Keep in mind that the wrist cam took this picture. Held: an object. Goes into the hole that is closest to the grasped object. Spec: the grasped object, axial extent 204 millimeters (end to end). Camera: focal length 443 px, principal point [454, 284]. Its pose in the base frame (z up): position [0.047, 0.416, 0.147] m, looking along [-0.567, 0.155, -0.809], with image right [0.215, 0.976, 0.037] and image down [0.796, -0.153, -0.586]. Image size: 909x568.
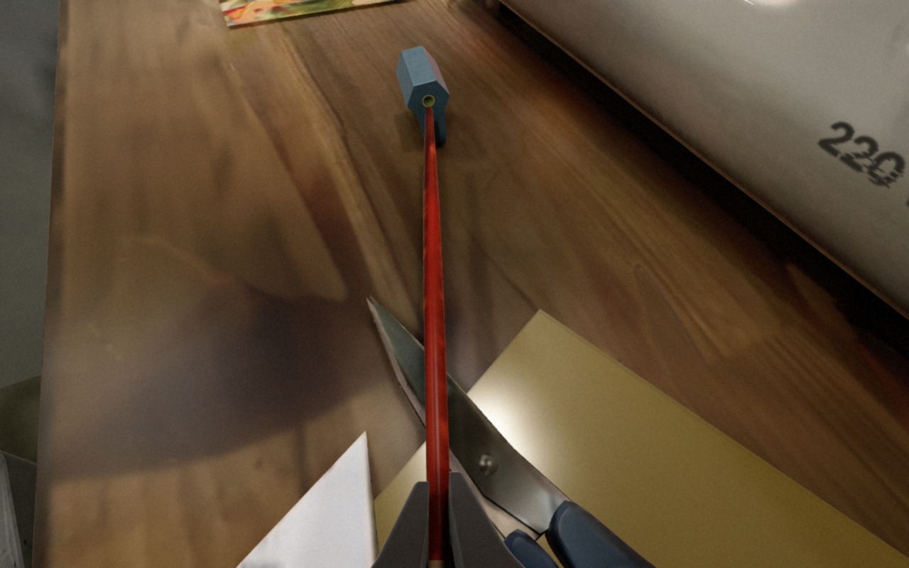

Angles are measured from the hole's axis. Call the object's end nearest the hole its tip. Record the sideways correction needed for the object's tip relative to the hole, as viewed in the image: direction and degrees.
Left, 11°

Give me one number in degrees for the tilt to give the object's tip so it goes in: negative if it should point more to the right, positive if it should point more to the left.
+11°

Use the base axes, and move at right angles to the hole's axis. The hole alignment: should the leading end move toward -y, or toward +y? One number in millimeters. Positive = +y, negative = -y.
2.0

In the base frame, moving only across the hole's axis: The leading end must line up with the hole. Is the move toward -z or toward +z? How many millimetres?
-z, 2.6 mm

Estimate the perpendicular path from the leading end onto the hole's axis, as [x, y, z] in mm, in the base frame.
[-0.1, 2.0, -2.6]

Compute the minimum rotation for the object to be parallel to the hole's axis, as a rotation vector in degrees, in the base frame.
[0, -1, 12]

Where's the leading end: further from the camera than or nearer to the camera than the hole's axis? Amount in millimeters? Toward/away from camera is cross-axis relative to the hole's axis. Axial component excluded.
nearer, 3.1 mm

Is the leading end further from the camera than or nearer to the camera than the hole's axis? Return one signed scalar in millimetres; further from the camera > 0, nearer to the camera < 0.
-3.1
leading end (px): [428, 108]
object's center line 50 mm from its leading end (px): [429, 182]
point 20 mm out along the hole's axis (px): [437, 125]
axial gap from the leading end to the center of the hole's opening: 10.4 mm
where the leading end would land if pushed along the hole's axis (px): [424, 96]
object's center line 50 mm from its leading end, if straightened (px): [455, 180]
